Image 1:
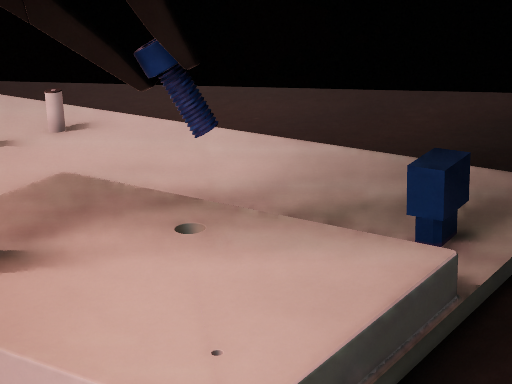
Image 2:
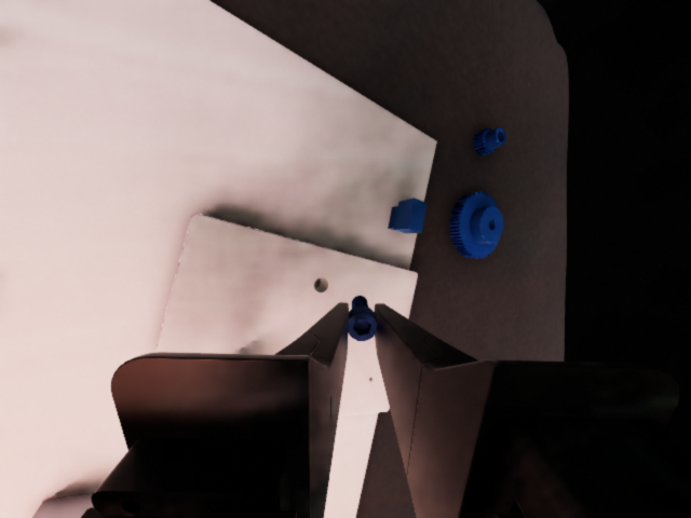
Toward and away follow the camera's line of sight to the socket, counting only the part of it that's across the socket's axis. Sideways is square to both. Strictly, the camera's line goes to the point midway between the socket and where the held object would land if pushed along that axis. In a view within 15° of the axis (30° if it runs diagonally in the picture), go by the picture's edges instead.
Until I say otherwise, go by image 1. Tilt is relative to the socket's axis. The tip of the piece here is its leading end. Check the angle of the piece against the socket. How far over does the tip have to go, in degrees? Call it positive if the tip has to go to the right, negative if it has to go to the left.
-28°

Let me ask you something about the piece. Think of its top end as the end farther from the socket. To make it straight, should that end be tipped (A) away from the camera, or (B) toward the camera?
B

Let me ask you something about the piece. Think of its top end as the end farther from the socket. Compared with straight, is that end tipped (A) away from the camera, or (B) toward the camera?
A

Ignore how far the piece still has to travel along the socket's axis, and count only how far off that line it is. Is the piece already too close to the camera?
Yes

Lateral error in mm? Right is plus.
6 mm
